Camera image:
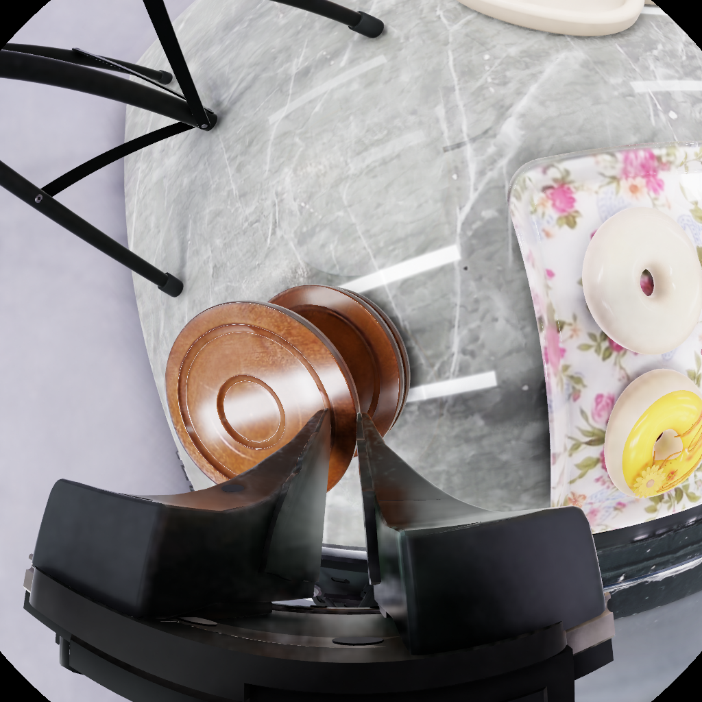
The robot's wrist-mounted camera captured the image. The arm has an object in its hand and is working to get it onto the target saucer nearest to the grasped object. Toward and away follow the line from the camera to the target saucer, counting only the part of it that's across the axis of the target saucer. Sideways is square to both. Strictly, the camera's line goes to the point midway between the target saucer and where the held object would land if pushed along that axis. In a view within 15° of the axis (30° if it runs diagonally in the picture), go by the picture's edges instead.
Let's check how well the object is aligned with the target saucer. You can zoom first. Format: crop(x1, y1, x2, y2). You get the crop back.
crop(100, 150, 530, 580)
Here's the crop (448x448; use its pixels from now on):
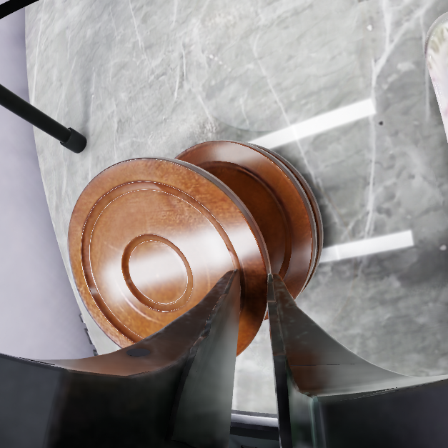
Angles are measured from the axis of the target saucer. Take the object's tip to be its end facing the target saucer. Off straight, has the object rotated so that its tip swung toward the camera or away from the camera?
Away from the camera
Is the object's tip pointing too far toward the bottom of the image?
No
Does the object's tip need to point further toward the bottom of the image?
Yes
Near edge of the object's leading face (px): (256, 221)
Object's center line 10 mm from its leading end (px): (153, 275)
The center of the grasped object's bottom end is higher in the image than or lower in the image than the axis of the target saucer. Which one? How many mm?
2.2 mm lower
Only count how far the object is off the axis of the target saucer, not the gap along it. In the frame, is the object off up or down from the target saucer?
down
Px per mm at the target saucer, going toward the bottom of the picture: 1.7
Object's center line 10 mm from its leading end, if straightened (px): (149, 275)
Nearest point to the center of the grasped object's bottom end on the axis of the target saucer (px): (174, 258)
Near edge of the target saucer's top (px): (302, 198)
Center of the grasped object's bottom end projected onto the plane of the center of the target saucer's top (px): (207, 247)
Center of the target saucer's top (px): (219, 237)
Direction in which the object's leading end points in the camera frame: [0.21, -0.19, 0.96]
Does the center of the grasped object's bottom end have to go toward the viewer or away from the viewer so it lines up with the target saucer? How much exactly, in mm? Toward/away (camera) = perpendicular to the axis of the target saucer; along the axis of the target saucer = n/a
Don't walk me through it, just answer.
10.7 mm toward
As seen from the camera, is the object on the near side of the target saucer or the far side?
far
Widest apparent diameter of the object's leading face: 216 px
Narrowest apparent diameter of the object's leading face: 176 px
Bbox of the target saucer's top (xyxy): [149, 139, 312, 323]
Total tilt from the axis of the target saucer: 13 degrees
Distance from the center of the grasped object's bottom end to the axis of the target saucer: 10.9 mm
